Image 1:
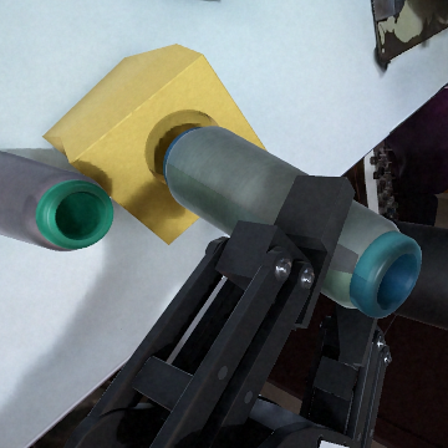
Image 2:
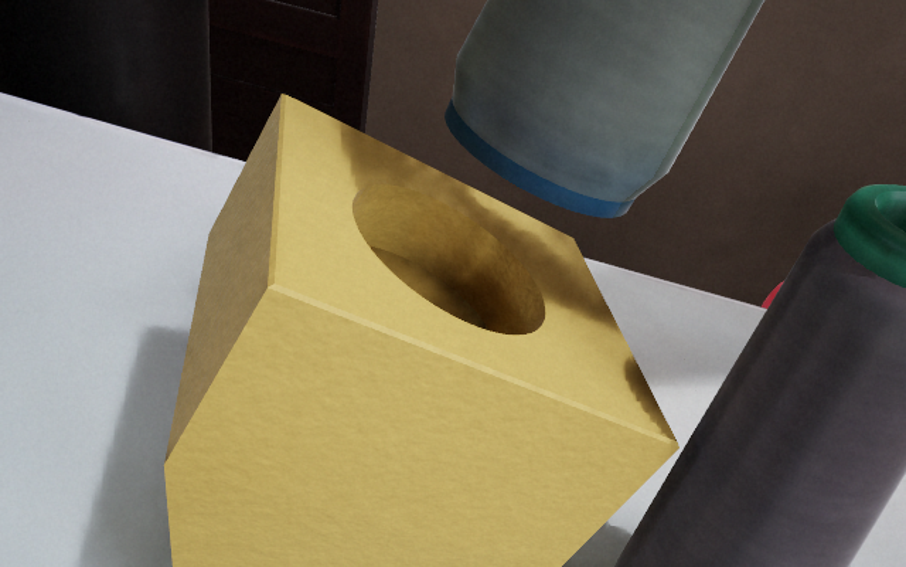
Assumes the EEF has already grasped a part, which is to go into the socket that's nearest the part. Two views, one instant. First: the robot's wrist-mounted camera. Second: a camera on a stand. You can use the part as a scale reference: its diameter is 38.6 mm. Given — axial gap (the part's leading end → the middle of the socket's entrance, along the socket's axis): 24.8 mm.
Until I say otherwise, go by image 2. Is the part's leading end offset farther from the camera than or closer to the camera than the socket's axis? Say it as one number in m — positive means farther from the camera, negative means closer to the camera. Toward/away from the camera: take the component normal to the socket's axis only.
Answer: -0.0028
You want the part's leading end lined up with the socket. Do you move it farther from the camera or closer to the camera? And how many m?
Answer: farther, 0.0028 m
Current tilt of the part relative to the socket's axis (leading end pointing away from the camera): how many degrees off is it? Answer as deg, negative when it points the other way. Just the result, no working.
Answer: 3
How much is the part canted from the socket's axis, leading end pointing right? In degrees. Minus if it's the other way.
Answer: 6
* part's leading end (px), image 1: (200, 164)
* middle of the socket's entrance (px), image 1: (187, 150)
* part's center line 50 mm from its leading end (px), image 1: (264, 202)
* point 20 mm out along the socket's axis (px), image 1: (202, 164)
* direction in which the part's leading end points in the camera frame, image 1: [-0.62, -0.34, 0.70]
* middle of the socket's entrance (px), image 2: (452, 255)
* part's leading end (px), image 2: (538, 157)
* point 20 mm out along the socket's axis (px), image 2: (513, 168)
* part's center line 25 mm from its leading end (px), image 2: (615, 17)
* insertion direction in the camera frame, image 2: [-0.53, 0.74, 0.42]
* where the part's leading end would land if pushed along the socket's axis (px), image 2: (459, 267)
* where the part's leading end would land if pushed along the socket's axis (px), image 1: (181, 146)
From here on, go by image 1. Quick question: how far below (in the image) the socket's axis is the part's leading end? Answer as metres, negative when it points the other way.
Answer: -0.0026
